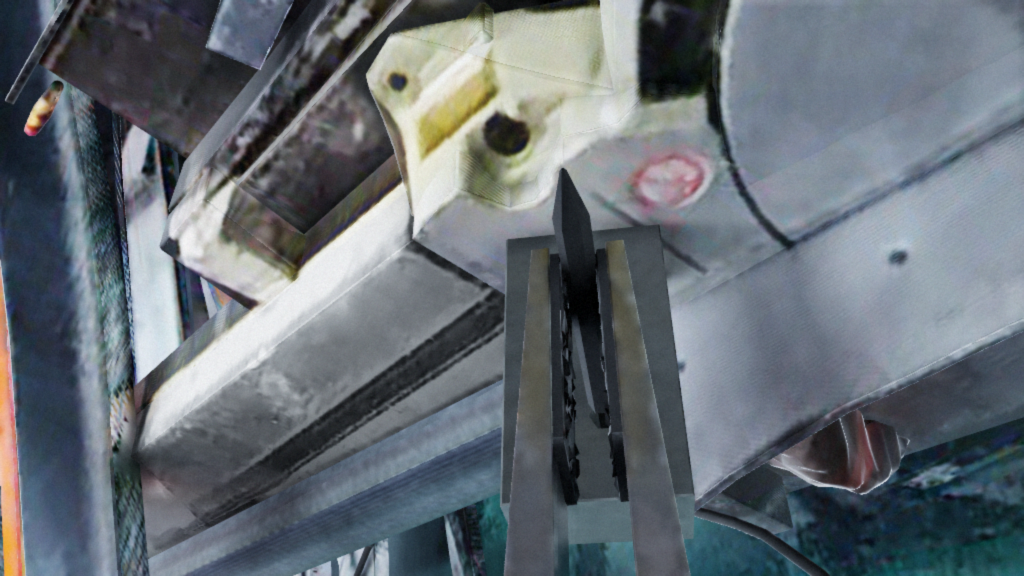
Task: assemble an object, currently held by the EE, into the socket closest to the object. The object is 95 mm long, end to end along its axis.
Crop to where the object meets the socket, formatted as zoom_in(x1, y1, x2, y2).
zoom_in(530, 350, 680, 500)
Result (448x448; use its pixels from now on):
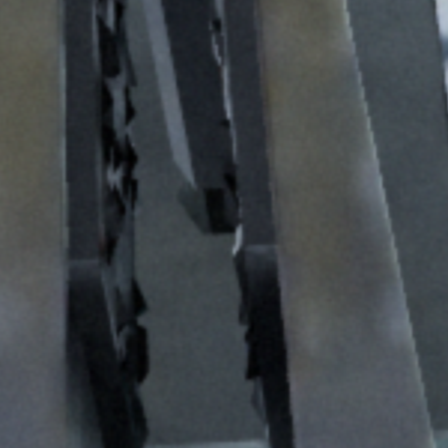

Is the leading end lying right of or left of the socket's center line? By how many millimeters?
Left, 0.5 mm

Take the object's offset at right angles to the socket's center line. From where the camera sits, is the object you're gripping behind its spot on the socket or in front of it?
In front
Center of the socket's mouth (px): (225, 193)
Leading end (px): (214, 158)
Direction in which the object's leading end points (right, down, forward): [0.17, 0.58, 0.79]
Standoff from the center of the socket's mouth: 13.3 mm
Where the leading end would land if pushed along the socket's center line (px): (224, 223)
